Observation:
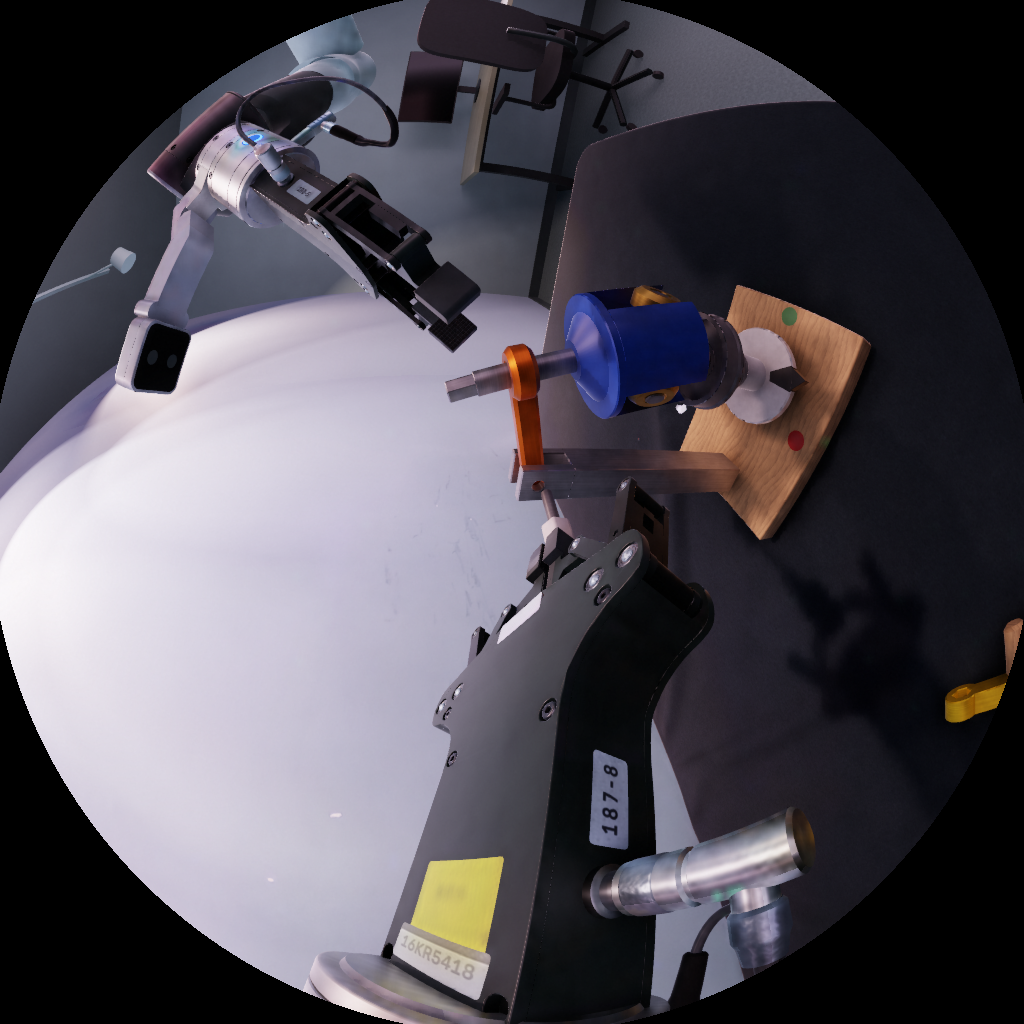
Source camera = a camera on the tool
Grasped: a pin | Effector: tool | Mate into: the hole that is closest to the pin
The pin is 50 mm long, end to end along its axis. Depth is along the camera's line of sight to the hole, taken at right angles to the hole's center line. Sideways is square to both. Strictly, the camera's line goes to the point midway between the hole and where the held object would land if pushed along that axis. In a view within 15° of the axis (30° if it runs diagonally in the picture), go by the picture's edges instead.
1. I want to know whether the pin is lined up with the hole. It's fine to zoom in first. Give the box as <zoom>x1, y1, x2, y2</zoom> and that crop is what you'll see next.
<zoom>490, 460, 590, 560</zoom>
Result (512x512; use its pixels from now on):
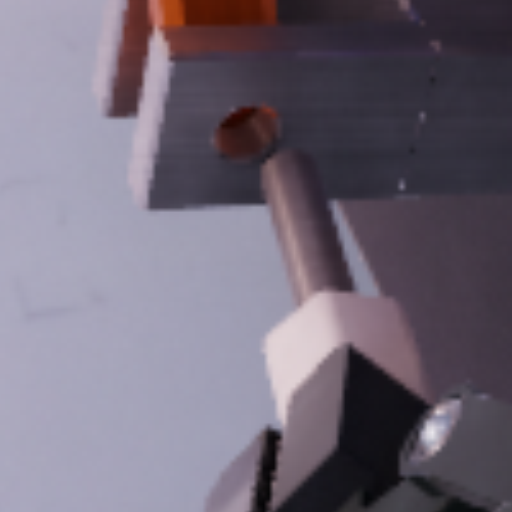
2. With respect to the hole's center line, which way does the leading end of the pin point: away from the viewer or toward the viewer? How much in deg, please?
Away, 8.2°
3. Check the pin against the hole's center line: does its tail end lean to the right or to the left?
Left
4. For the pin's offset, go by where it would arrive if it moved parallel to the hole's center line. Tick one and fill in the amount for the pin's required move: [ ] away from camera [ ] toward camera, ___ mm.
Toward camera, 3.1 mm
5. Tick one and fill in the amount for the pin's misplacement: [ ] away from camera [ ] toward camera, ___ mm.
Away from camera, 3.1 mm
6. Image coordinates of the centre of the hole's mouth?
[246, 133]
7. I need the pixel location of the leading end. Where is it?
[288, 169]
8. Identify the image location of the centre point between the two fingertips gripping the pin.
[364, 460]
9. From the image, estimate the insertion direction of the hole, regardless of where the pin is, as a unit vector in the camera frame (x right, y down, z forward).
[-0.23, -0.66, 0.72]
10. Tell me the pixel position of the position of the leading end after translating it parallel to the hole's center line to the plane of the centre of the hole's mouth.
[275, 144]
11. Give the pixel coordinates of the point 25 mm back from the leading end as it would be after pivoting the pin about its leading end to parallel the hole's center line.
[369, 336]
